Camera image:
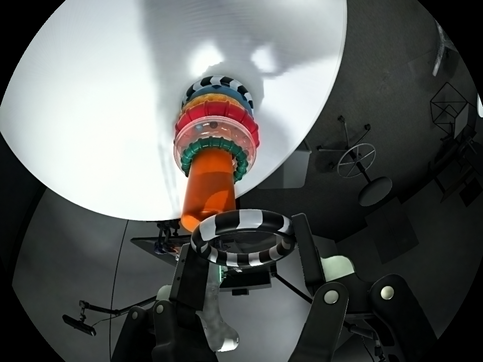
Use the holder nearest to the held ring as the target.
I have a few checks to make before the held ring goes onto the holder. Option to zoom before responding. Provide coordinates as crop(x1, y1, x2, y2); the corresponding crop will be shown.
crop(130, 60, 390, 320)
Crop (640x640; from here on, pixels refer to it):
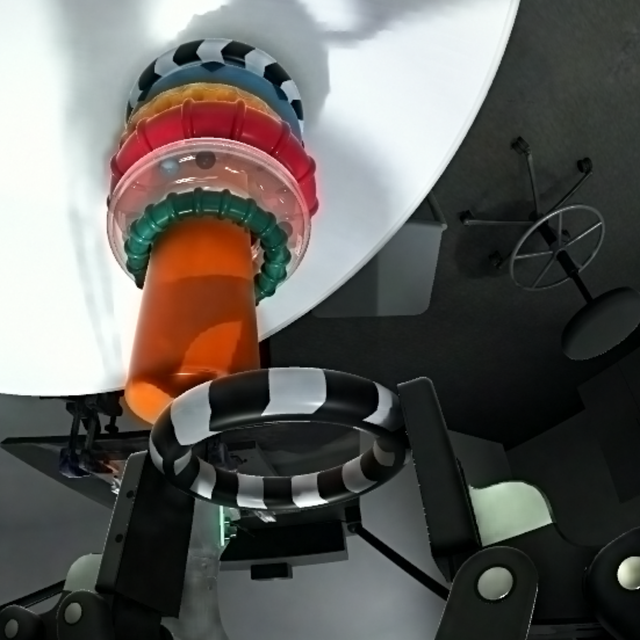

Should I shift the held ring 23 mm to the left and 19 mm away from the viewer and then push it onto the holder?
No. Tilt the held ring's tail end 5° away from the viewer, pivoting on its leading end. Then make that move, and slide it straight on.
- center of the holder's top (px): [193, 409]
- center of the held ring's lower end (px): [281, 435]
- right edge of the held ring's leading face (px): [397, 431]
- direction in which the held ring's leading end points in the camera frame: [-0.04, -0.69, 0.72]
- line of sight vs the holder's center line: 64°
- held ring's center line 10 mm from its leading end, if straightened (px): [284, 475]
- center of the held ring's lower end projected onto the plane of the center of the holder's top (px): [276, 375]
